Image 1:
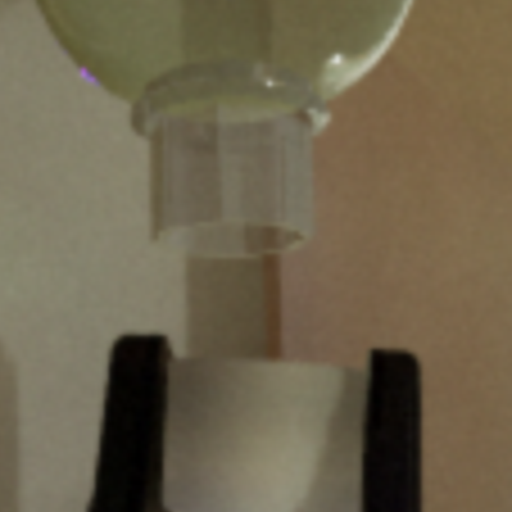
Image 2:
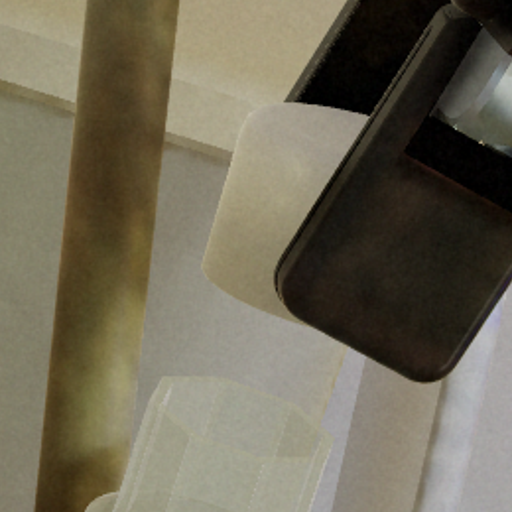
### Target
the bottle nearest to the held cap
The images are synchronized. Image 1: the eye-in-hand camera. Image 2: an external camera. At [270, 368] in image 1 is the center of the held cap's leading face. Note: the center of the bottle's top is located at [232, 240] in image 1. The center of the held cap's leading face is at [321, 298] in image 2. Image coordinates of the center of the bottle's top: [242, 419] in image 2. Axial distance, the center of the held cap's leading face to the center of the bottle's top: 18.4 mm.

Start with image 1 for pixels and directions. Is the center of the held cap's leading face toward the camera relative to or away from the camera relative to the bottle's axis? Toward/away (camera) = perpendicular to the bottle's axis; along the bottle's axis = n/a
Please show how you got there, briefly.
Image 1: leading end at [270, 368], bottle at [232, 240]
Image 2: leading end at [321, 298], bottle at [242, 419]
Let g be the gap along the axis, d the offset away from image 1's camera, and s the offset to the right in image 1
s ≈ 4.5 mm
In image 1 it looks 17.1 mm out along the axis: 0.97 g + 0.23 d = 17.1
In image 2 it looks 4.1 mm across the axis (right is positive): -0.97 d + 0.22 s = 4.1
Solving: g = 18.4 mm, d = -3.2 mm
Answer: Toward
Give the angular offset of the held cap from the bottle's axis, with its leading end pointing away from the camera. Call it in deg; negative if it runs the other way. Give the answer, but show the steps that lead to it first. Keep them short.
If it were straight, the held cap would be seen about 84° from end-on
It's seen about 86° from end-on
Its back end leans 86 - 84 = 2° away from the camera, so its leading end points toward the camera
Answer: -2
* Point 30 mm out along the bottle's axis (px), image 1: [238, 458]
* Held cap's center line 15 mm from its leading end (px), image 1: [263, 482]
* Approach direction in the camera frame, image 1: [-0.04, -0.98, 0.17]
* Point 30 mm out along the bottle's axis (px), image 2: [320, 183]
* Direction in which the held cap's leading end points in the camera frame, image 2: [-0.23, 0.94, 0.26]
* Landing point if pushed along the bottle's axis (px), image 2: [272, 441]
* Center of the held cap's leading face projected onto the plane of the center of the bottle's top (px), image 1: [265, 233]
